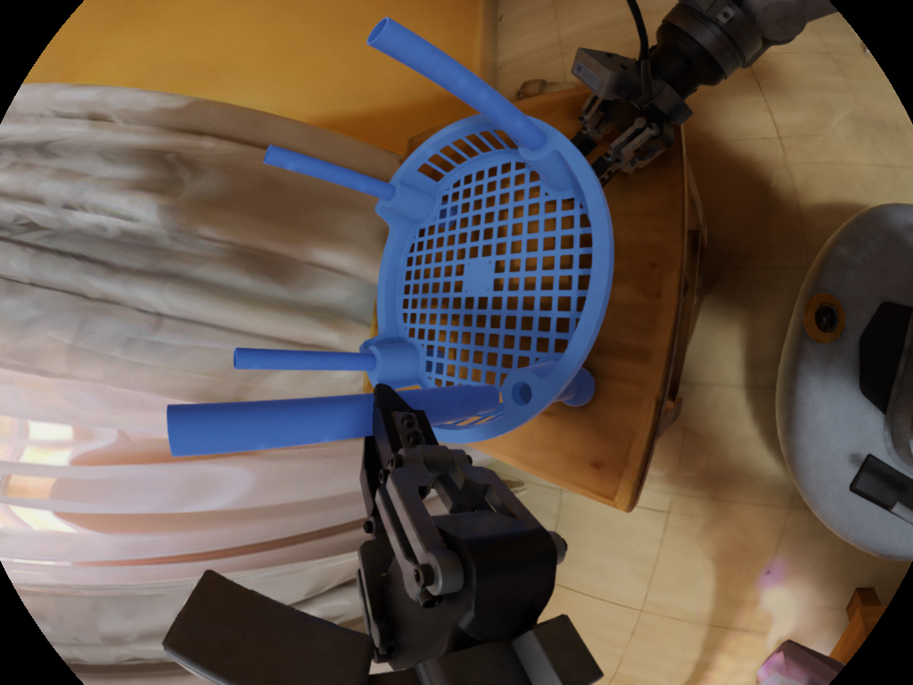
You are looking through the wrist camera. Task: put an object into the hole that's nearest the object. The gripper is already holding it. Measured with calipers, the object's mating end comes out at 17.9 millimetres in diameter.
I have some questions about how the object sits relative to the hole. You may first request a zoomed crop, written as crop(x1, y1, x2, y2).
crop(370, 310, 580, 520)
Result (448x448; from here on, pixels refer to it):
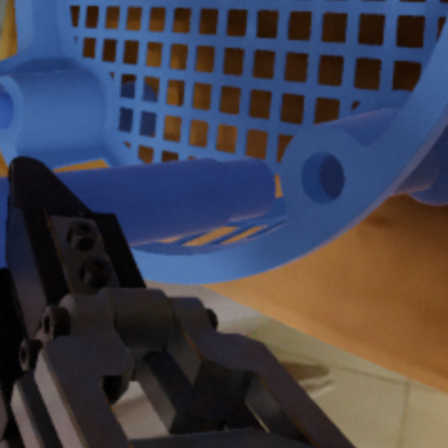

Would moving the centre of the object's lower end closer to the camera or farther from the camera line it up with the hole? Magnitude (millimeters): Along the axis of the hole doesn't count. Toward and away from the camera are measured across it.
5 mm farther

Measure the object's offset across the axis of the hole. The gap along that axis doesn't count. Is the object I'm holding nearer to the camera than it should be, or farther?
It's nearer than it should be.

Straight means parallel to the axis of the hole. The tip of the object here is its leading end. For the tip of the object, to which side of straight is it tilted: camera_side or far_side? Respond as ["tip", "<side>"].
["tip", "camera_side"]

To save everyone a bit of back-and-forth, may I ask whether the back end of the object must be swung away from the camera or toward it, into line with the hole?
Toward

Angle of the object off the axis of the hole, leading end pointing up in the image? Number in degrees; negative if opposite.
2

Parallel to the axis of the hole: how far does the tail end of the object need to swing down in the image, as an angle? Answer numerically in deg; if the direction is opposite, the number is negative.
-2
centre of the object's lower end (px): [256, 186]
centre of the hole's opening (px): [322, 178]
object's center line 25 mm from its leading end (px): [197, 195]
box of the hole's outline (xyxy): [301, 152, 344, 203]
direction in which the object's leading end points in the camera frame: [0.74, 0.01, 0.67]
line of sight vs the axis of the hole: 34 degrees
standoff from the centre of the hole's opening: 45 mm
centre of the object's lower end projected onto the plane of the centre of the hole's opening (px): [334, 177]
